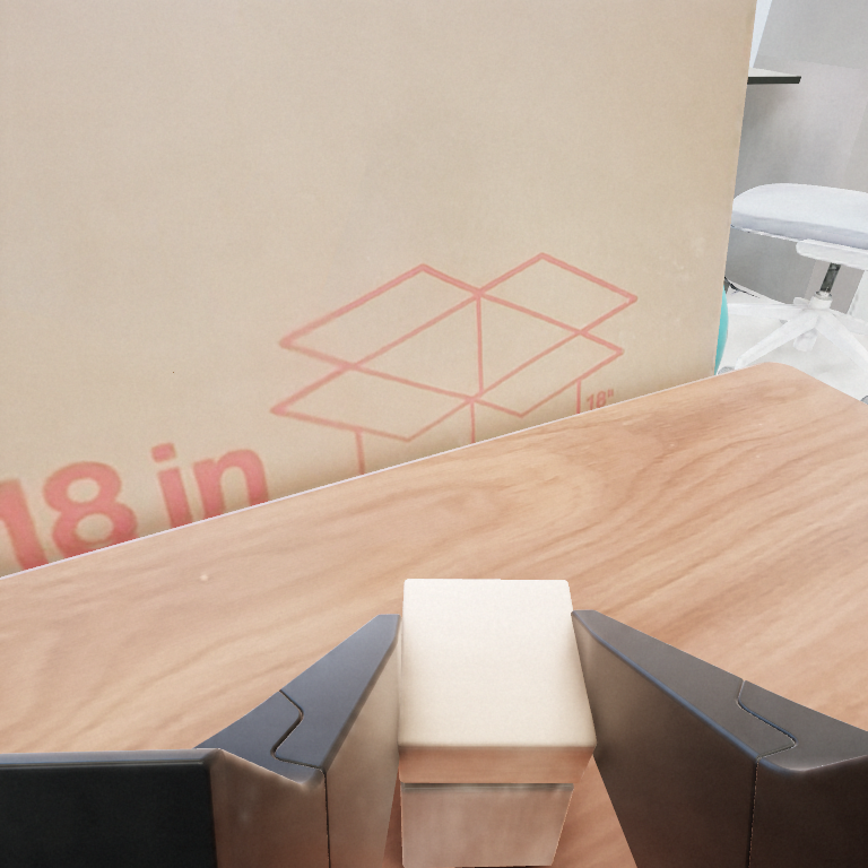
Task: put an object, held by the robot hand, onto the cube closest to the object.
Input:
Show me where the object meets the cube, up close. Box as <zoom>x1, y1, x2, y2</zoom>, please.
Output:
<zoom>290, 568, 590, 868</zoom>
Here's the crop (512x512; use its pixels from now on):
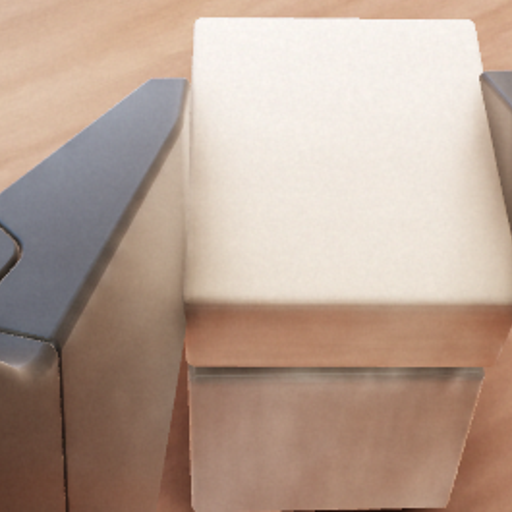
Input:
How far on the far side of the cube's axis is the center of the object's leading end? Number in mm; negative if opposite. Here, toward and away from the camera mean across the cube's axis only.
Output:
-0.4
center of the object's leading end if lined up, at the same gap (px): (329, 215)
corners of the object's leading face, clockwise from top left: (198, 95), (455, 97), (497, 371), (185, 368)
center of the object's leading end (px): (333, 219)
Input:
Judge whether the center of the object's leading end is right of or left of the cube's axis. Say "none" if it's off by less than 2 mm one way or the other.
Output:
none
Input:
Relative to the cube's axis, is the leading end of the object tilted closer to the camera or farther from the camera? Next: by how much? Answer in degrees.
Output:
farther, 8 degrees
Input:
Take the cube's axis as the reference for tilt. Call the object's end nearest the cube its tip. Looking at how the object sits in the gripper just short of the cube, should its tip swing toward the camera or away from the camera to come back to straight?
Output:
Its tip should swing 8° toward the camera.
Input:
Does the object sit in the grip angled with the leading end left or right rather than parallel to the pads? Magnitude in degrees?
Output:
0 degrees
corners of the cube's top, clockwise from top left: (194, 119), (439, 122), (489, 382), (186, 381)
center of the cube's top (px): (326, 237)
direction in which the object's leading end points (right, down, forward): [0.00, 0.74, 0.67]
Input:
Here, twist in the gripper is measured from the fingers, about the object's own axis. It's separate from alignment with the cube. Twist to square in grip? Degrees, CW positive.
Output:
-2°
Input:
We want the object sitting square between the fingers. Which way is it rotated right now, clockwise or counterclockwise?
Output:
Right now it's rotated clockwise, by 2°.
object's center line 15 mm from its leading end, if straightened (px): (346, 128)
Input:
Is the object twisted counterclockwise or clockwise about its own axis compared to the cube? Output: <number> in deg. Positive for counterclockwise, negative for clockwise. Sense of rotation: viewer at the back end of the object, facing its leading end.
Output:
-1
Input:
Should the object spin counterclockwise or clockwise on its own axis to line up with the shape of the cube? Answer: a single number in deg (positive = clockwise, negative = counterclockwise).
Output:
-1
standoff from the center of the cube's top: 4.1 mm
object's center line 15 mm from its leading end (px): (342, 146)
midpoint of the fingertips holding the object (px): (317, 129)
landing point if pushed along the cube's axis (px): (330, 242)
